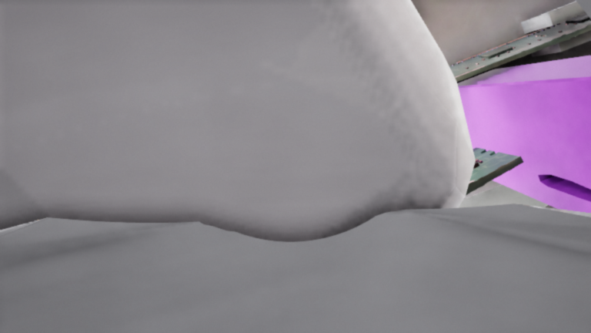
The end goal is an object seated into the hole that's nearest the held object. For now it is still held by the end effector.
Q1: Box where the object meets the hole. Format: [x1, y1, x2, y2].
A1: [401, 70, 591, 260]
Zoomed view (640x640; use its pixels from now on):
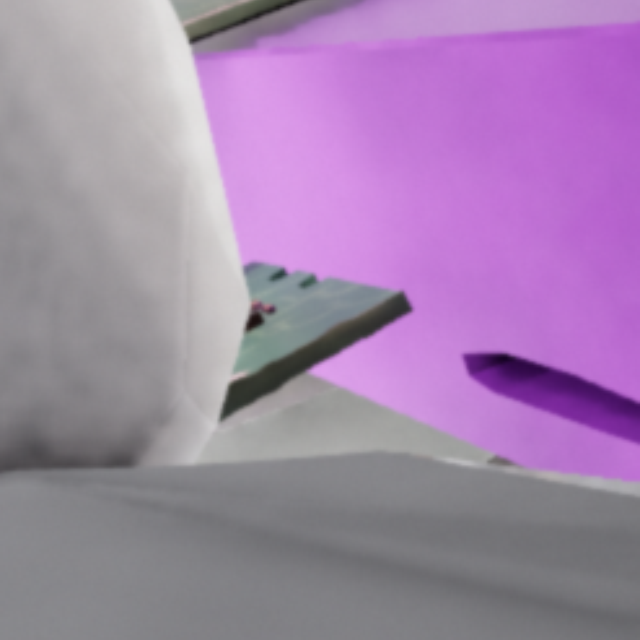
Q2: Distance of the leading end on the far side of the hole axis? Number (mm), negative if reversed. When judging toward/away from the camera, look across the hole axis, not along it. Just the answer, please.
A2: 3
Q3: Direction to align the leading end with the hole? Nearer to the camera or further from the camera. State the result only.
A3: nearer
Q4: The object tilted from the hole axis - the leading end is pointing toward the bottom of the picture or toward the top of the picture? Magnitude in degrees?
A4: up, 8.8 deg
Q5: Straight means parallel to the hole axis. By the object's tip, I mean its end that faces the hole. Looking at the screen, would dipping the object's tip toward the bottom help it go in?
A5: Yes
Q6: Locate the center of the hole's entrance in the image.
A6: (554, 391)
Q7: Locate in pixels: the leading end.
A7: (324, 281)
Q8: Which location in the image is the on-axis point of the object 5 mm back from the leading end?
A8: (271, 311)
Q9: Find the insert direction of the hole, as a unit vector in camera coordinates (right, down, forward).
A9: [0.93, -0.36, -0.06]
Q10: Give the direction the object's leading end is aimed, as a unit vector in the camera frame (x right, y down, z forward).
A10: [0.87, -0.49, -0.03]
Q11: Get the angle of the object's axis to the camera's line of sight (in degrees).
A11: 73.2 deg
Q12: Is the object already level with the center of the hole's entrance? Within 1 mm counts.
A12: no
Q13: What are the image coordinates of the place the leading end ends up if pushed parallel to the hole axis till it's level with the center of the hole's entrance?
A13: (462, 229)
